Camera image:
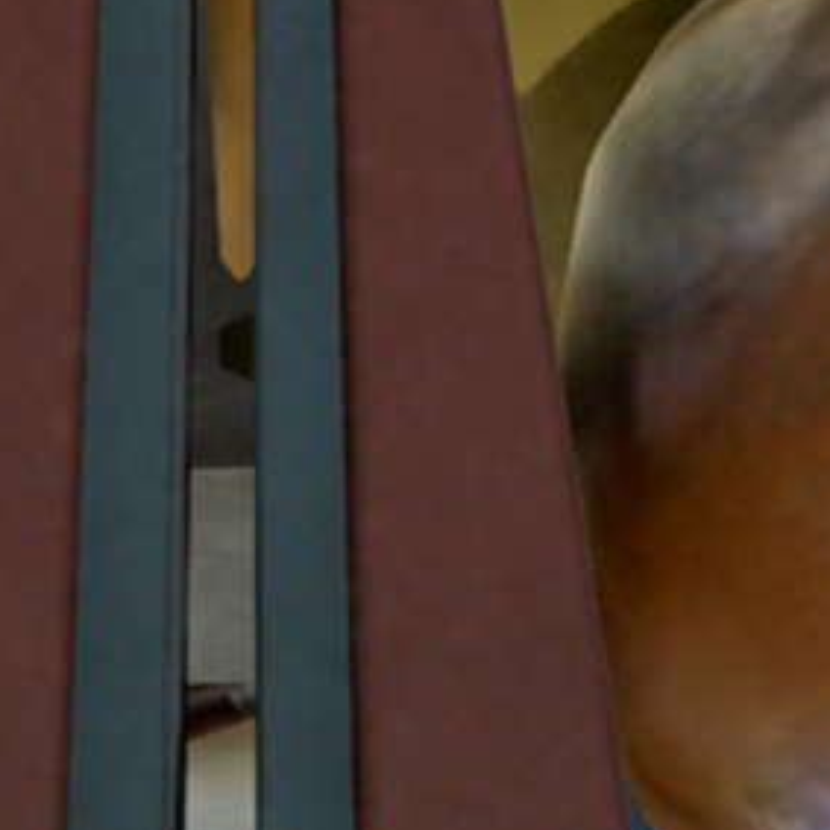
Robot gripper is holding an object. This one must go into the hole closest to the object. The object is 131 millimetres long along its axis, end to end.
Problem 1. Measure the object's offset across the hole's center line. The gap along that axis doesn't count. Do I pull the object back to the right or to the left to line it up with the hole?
right
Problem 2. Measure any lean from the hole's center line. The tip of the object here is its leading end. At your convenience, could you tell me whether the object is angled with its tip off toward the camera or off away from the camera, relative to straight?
Away
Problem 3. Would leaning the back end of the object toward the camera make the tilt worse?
Yes
